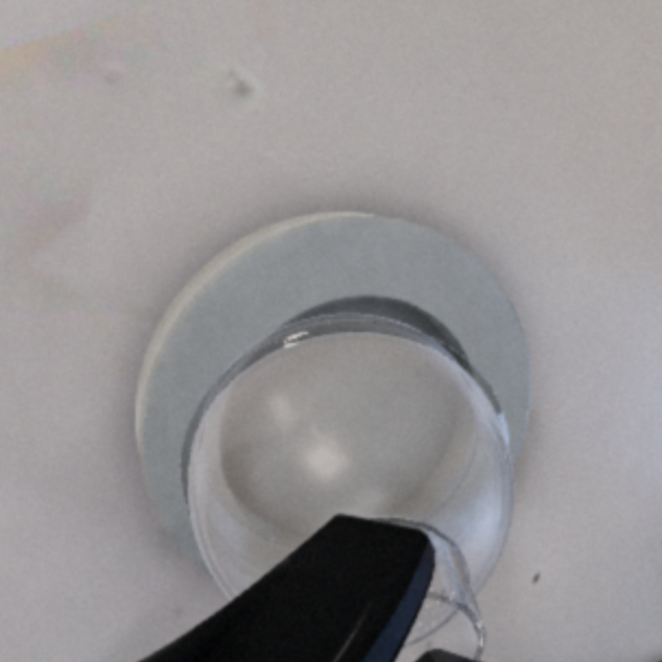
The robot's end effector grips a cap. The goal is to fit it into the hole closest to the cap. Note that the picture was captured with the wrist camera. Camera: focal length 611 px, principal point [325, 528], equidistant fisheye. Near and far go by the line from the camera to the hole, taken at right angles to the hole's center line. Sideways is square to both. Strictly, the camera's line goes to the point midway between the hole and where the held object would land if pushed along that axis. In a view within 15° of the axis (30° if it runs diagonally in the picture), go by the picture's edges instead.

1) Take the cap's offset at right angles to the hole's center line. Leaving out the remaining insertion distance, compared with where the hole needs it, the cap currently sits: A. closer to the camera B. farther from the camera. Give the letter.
A
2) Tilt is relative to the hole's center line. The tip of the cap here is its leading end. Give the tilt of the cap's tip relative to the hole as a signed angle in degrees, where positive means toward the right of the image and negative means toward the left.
+16°
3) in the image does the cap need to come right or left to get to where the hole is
right
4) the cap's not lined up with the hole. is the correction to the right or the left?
to the right
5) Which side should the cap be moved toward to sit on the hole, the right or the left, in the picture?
right
